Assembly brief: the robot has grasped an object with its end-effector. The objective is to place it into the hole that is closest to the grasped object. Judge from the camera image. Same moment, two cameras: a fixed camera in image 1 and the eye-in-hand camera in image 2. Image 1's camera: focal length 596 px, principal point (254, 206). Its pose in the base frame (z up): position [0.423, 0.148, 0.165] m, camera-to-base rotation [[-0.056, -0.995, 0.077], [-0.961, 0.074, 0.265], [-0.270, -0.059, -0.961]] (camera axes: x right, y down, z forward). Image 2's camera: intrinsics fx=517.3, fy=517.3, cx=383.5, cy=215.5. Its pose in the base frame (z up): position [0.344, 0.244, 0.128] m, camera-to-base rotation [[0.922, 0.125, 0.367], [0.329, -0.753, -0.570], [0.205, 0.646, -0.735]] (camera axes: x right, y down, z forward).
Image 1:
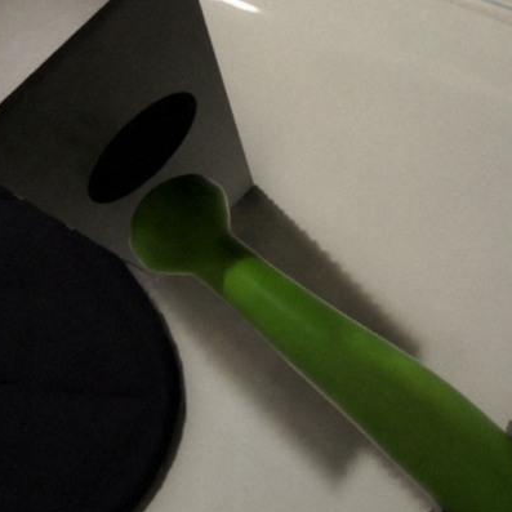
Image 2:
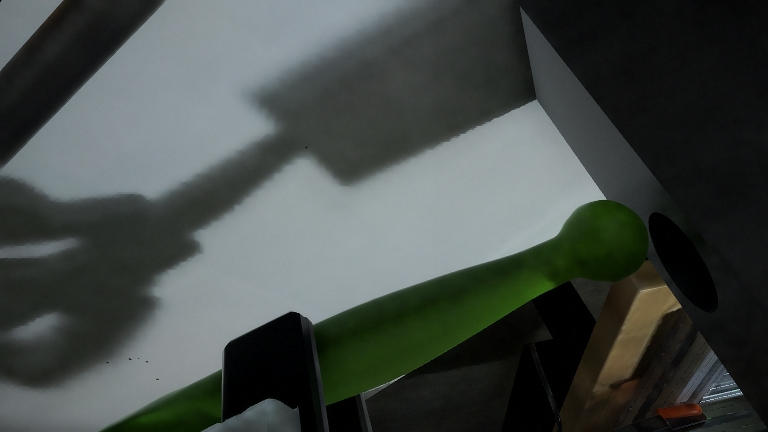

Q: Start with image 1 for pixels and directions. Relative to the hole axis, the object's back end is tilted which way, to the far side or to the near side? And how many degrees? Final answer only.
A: 3° to the far side

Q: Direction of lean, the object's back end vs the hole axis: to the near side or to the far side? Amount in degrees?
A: 3° to the far side

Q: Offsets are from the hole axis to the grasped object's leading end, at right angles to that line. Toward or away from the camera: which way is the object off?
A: Away from the camera
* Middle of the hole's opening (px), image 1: (145, 149)
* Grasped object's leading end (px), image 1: (147, 194)
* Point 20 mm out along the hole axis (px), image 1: (223, 220)
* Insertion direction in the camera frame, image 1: [-0.73, -0.64, 0.24]
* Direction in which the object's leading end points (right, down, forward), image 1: [-0.73, -0.65, 0.19]
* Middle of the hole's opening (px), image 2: (680, 262)
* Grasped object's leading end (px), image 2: (644, 225)
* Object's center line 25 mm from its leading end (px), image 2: (532, 271)
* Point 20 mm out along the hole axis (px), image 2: (591, 302)
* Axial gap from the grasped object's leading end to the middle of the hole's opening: 3.1 mm
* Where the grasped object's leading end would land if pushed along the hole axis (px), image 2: (658, 219)
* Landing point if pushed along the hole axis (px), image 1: (136, 184)
